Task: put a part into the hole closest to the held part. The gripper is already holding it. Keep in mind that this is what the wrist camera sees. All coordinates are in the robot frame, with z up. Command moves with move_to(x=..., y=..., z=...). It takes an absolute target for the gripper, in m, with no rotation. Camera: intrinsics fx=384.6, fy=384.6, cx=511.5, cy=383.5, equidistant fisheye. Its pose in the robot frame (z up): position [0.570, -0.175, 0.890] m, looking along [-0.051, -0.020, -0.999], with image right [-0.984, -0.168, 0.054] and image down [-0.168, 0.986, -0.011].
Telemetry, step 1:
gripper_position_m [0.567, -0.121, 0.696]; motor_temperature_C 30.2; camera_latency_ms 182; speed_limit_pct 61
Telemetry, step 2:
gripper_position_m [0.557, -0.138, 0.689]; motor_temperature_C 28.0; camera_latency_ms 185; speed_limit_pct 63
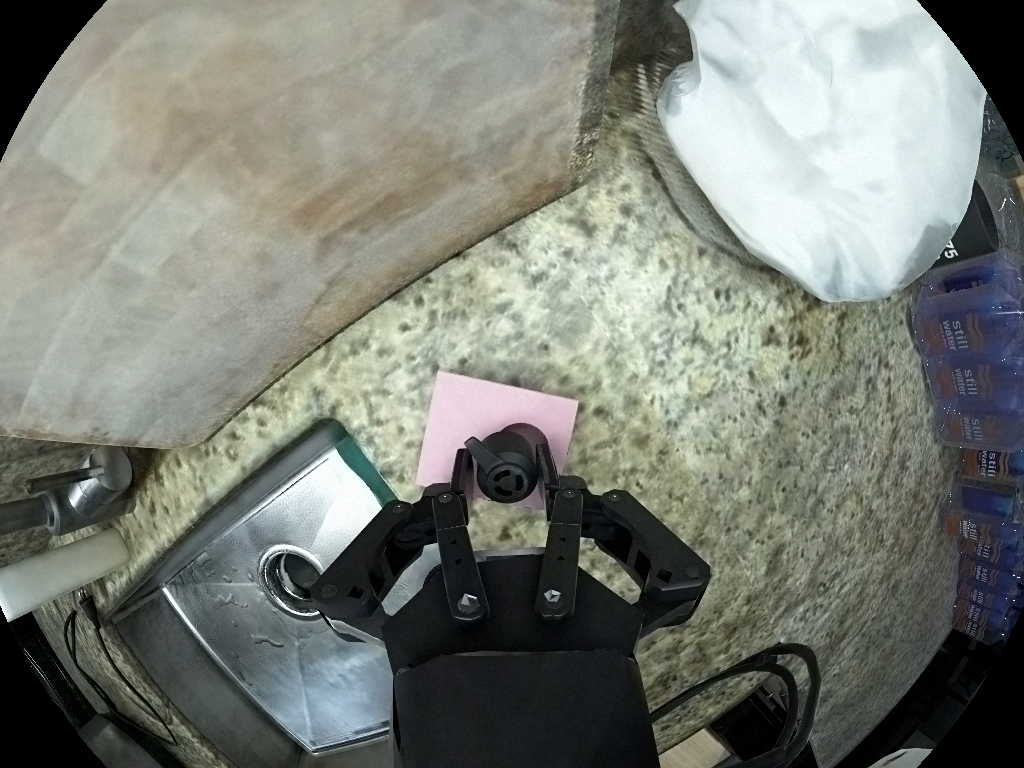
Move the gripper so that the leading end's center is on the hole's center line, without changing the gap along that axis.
move_to(x=0.548, y=-0.142, z=0.689)
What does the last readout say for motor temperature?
28.0 C
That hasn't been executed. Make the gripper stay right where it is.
move_to(x=0.557, y=-0.138, z=0.689)
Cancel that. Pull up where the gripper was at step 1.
[0.567, -0.121, 0.696]
